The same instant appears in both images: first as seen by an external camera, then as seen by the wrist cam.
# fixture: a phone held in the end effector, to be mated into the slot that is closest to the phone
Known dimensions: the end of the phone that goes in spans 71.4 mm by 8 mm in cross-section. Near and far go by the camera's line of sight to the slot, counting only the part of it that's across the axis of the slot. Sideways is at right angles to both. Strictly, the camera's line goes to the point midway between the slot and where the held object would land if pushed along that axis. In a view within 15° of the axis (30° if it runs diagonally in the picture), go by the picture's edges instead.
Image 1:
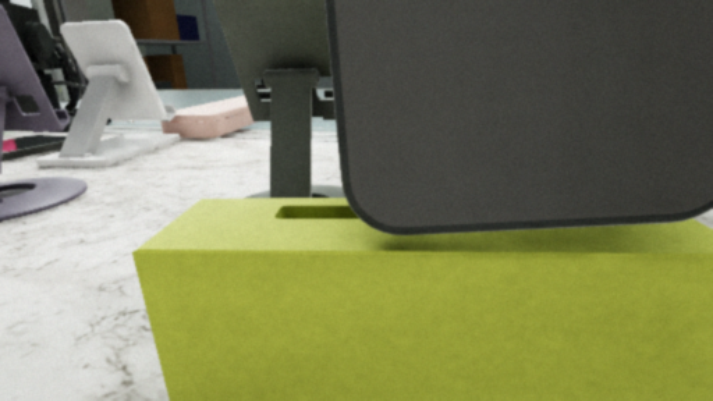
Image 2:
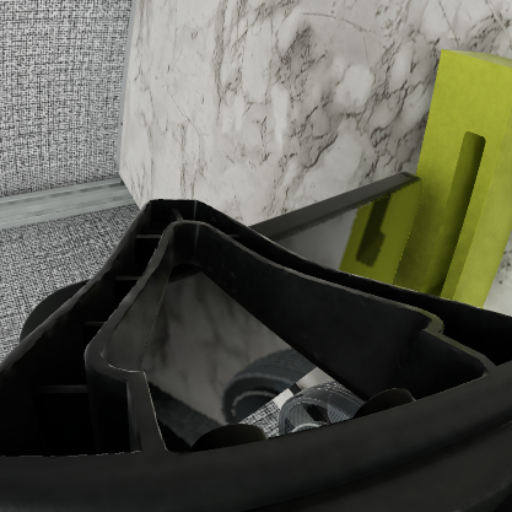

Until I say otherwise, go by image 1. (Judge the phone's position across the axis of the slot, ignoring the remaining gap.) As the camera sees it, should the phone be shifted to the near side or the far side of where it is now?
the far side
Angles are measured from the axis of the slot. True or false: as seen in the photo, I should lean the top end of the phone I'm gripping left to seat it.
False
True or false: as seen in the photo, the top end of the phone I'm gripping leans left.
True
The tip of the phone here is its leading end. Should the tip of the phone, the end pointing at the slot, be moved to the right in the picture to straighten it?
No
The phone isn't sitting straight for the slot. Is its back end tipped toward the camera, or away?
Away
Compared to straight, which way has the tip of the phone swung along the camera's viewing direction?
Toward the camera
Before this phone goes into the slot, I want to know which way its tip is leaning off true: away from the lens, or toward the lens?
Toward the lens
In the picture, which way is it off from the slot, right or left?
right
